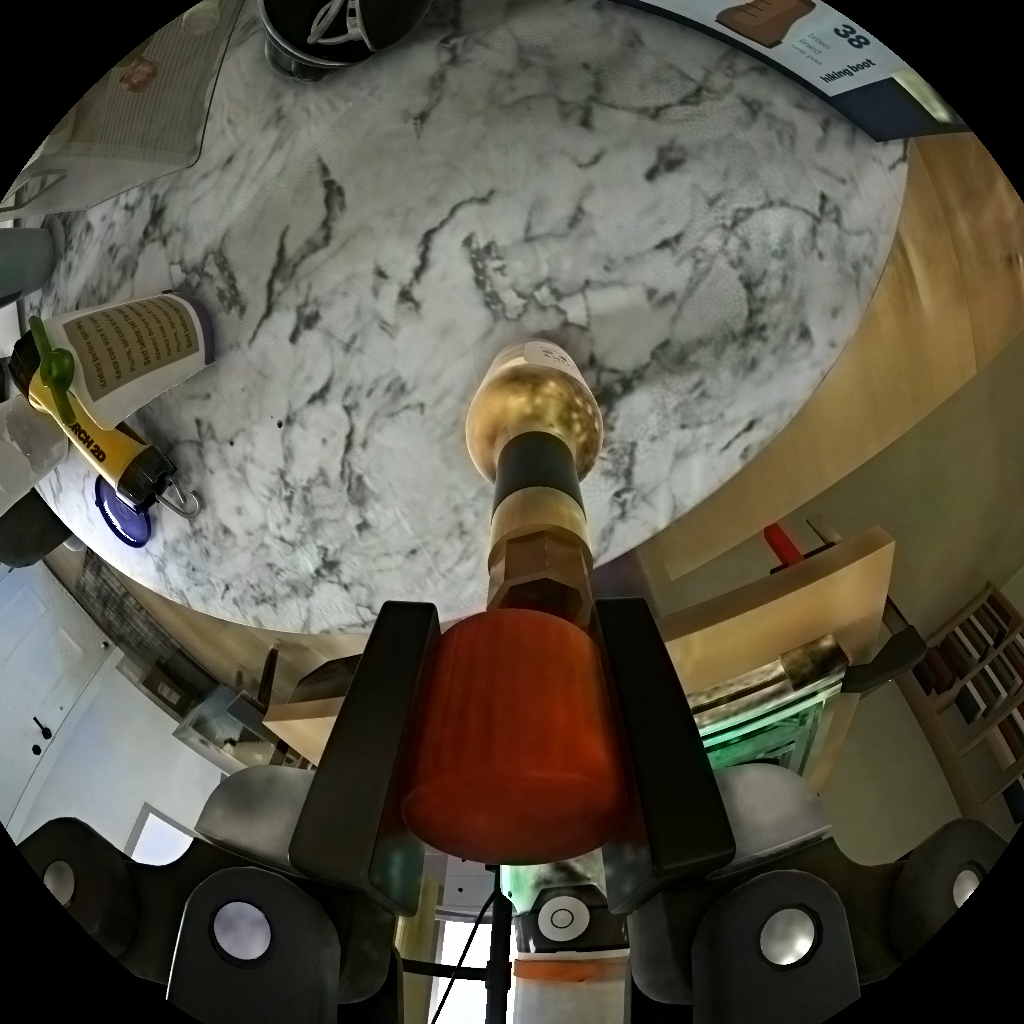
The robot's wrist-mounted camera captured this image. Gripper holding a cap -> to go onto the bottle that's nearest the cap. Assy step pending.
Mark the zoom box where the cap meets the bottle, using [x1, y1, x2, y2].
[270, 460, 760, 950]
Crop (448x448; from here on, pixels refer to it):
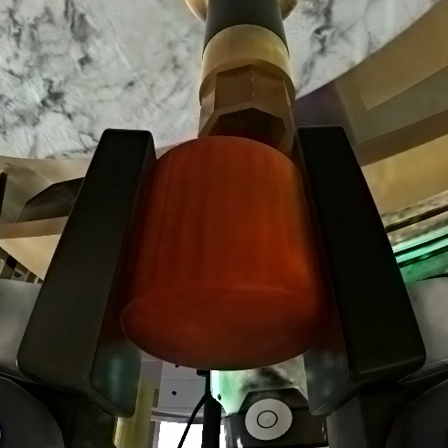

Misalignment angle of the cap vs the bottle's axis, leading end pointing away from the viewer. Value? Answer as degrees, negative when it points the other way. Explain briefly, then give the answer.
If it were straight, the cap would be seen about 54° from end-on
It's seen about 44° from end-on
Its tail end leans 54 - 44 = 10° toward the viewer, so its leading end points away from the viewer
Final answer: 10

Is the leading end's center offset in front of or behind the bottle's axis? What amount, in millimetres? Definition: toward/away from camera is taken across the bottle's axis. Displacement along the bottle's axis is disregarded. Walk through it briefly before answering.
Leading end at x=226, y=200, bottle at x=248, y=139
Gap along the axis ≈ 18.6 mm
Pushed straight on, it lands at x=228, y=115
Its miss has a component of 24.5 px toward the viewer
Scale that way ≈ 3.96 px/mm
Offset = 24.5 / 3.96 = 6.2 mm
Final answer: in front, 6.2 mm

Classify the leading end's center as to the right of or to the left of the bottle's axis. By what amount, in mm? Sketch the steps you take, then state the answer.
Leading end at x=226, y=200, bottle at x=248, y=139
Gap along the axis ≈ 18.6 mm
Pushed straight on, it lands at x=228, y=115
Its miss has a component of 20.0 px to the left
Scale that way ≈ 5.47 px/mm
Offset = 20.0 / 5.47 = 3.7 mm
Final answer: left, 3.7 mm

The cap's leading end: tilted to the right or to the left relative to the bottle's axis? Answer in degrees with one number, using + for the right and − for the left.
-1

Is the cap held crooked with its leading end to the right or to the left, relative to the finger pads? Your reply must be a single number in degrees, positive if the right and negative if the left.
1

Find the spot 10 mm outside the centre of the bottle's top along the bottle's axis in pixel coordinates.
x=249, y=180
